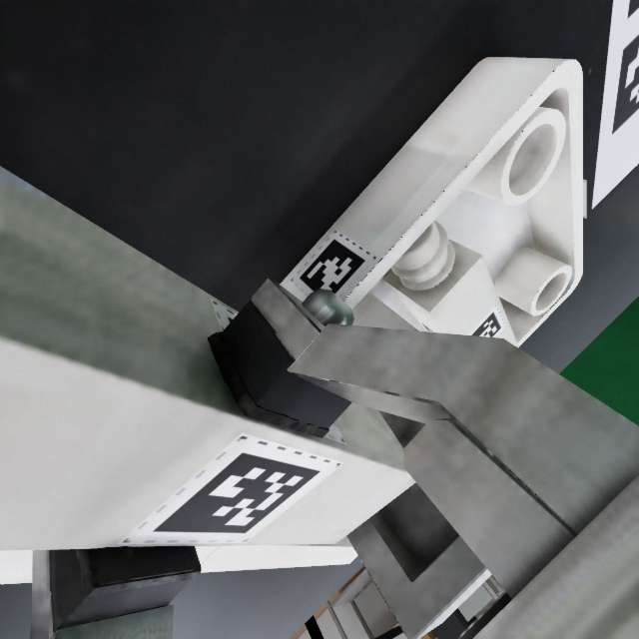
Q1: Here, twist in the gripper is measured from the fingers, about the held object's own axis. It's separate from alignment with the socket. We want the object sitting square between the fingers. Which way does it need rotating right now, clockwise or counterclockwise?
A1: It needs rotating counterclockwise, by 8.1°.

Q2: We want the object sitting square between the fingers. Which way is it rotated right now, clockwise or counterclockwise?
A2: Right now it's rotated clockwise, by 8.1°.

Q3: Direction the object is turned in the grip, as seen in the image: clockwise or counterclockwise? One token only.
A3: clockwise

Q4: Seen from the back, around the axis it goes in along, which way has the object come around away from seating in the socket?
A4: Clockwise

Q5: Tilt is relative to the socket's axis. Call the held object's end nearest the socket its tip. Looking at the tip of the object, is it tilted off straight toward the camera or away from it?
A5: Toward

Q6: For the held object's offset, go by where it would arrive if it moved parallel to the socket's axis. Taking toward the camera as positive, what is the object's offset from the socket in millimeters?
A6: -13.1 mm

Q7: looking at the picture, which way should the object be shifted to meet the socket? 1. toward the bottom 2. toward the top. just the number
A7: 1

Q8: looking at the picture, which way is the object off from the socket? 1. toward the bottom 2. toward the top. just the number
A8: 2
